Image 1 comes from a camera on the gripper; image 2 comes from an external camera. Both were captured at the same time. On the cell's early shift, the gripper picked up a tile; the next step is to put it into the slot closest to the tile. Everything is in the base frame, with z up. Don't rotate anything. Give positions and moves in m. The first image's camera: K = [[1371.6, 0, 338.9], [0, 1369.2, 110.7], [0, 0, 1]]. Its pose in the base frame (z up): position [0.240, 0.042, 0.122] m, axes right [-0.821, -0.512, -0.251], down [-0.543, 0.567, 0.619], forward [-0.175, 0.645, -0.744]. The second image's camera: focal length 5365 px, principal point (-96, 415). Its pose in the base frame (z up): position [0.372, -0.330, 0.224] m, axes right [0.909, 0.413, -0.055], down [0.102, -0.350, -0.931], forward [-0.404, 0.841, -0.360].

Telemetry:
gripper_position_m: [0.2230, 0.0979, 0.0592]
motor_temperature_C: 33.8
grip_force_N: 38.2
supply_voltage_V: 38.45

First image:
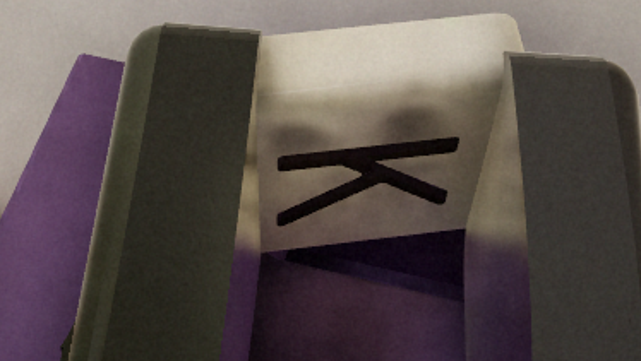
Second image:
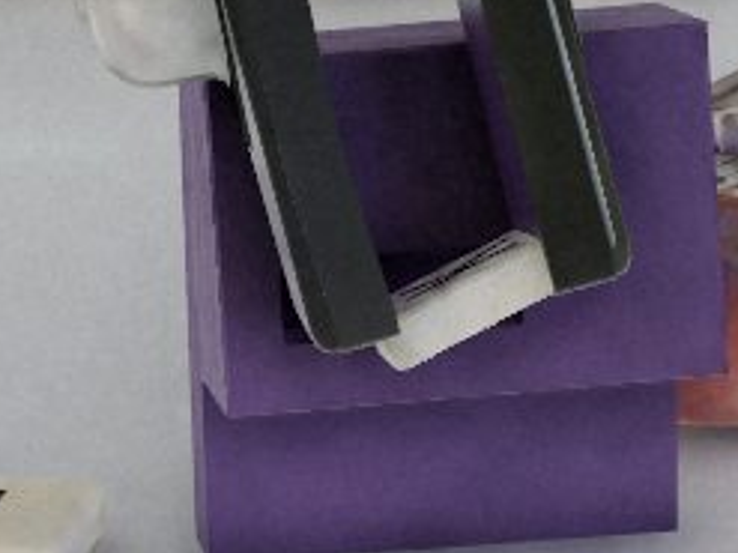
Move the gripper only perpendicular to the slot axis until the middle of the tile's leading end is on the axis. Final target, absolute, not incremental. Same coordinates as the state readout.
[0.2183, 0.0953, 0.0584]
